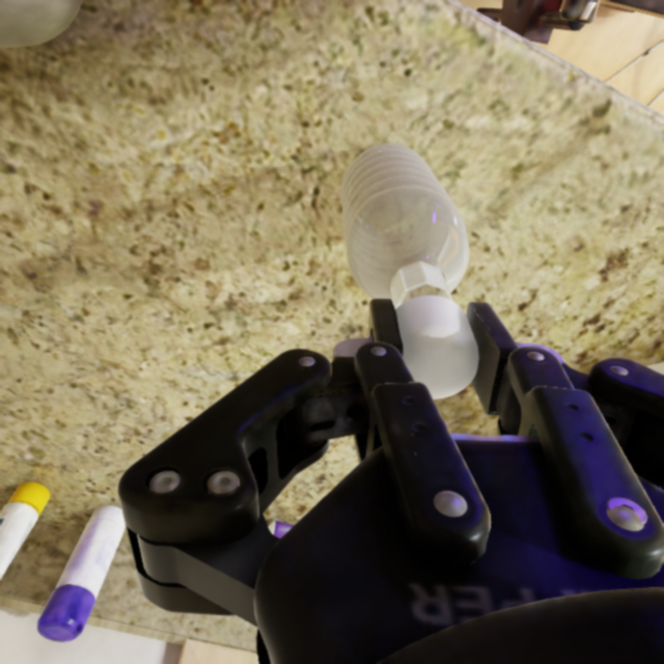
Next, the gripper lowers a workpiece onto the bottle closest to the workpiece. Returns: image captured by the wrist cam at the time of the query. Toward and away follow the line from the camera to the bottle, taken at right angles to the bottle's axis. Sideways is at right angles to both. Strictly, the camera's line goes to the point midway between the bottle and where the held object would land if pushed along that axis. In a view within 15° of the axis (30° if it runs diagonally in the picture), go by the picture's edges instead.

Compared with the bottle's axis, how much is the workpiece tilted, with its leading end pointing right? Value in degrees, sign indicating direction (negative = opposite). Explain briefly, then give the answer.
Leading end at (426, 331)
20 mm back along its center line: (435, 364)
If it were straight, that would be at (436, 365)
The difference has a component of 0.6 px left
At about 3.26 px/mm, that's 0.6 / 3.26 = 0.2 mm
Its back end leans asin(0.2 / 20) = 1° that way, so its leading end points right
Final answer: 1
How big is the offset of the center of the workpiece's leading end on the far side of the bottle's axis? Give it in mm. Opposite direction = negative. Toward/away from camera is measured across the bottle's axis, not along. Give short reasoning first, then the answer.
Leading end at (426, 331), bottle at (425, 308)
Gap along the axis ≈ 22.4 mm
Pushed straight on, it lands at (417, 300)
Its miss has a component of 9.4 px closer to the camera
Scale that way ≈ 2.24 px/mm
Offset = 9.4 / 2.24 = 4.2 mm
Final answer: -4.2
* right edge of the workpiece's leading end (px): (467, 319)
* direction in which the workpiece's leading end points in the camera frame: [0.02, -0.52, 0.85]
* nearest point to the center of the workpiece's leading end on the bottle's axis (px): (435, 339)
